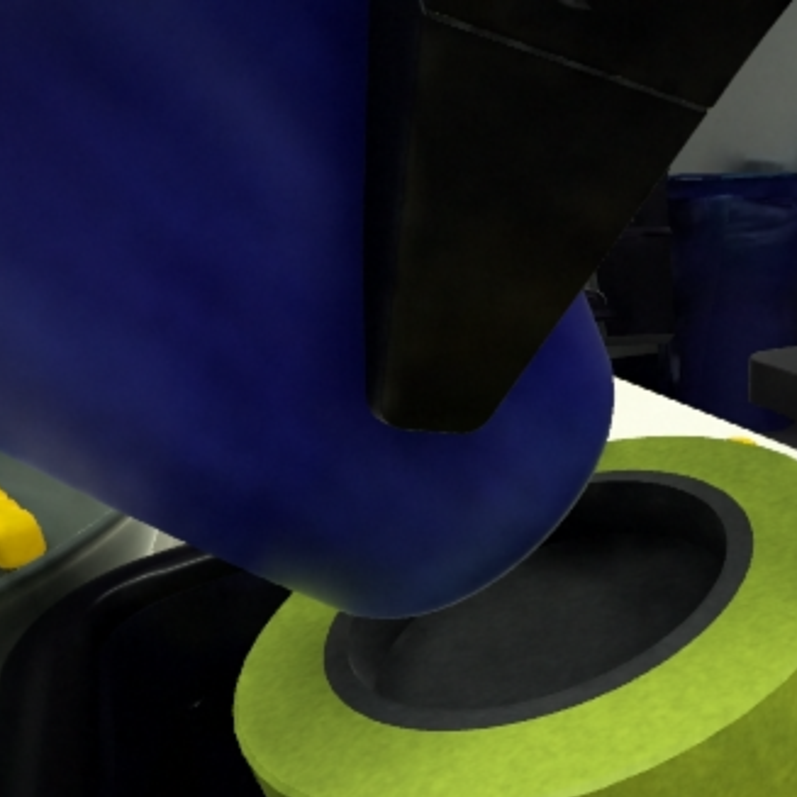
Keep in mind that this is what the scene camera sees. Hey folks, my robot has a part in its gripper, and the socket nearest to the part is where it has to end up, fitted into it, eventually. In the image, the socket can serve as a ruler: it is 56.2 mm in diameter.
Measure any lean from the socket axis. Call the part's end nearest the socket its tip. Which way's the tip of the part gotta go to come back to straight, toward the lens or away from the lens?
Toward
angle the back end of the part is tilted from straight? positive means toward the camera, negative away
+12°
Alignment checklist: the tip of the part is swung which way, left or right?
right
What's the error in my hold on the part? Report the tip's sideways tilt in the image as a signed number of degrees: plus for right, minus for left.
20°
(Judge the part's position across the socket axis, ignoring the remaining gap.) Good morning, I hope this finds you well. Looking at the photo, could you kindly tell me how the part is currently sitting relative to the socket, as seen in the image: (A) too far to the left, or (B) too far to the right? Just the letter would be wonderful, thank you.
A
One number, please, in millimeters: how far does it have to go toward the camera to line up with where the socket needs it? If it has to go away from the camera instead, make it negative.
+5.7 mm
